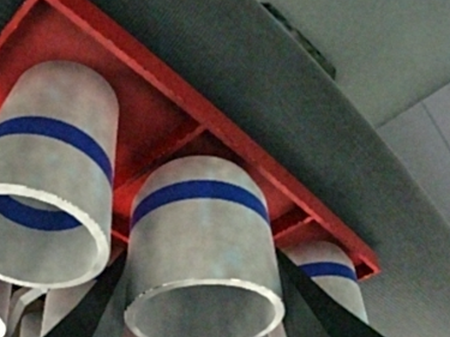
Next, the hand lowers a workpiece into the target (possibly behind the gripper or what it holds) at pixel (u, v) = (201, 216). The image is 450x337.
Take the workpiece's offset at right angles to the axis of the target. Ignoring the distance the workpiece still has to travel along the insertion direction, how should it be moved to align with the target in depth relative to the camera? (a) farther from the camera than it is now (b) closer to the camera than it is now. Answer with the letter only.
a
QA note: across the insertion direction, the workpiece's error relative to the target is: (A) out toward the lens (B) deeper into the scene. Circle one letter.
A
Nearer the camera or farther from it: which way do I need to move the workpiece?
Farther from it.
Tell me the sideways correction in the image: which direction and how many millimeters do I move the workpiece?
Right, 1.2 mm
